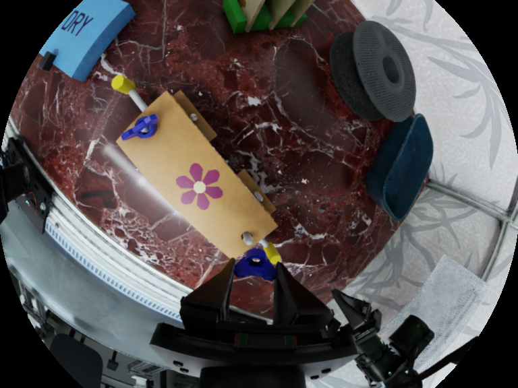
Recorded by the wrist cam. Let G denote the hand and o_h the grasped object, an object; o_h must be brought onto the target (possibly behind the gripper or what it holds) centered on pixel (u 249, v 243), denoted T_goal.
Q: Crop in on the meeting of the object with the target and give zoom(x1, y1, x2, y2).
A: zoom(210, 210, 310, 310)
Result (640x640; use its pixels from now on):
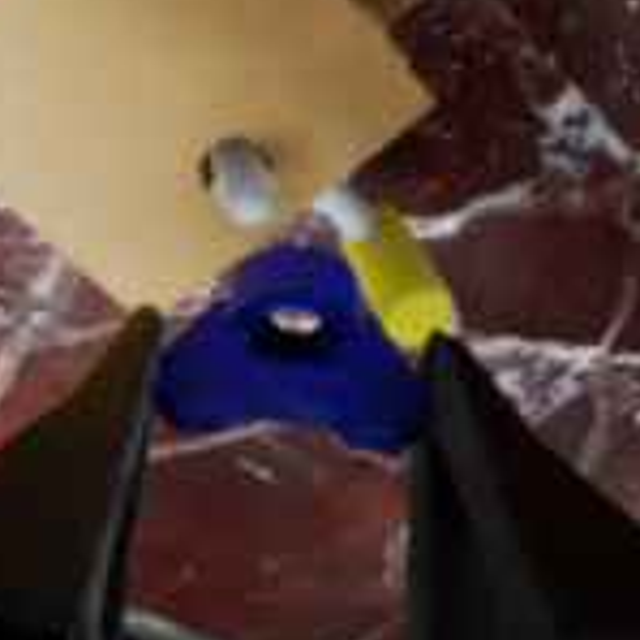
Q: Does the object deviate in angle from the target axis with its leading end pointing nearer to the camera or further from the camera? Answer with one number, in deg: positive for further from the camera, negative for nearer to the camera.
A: 6
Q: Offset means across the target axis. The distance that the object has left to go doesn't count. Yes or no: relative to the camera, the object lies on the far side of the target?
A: No
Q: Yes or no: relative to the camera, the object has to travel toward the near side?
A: No
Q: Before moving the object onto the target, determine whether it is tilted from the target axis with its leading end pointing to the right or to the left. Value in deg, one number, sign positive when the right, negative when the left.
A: 14
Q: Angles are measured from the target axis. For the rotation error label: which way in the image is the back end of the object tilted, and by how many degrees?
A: Left, 14°
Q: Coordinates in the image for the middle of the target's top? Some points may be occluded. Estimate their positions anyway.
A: [255, 213]
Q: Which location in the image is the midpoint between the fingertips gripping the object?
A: [293, 354]
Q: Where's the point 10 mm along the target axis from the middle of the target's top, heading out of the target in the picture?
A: [267, 245]
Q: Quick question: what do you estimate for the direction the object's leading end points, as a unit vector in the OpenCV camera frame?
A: [0.01, -0.30, 0.95]
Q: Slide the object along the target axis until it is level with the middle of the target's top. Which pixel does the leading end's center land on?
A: [253, 194]
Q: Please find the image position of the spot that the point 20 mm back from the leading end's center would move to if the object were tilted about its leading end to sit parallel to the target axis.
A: [327, 379]
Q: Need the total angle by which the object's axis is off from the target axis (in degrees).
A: 15
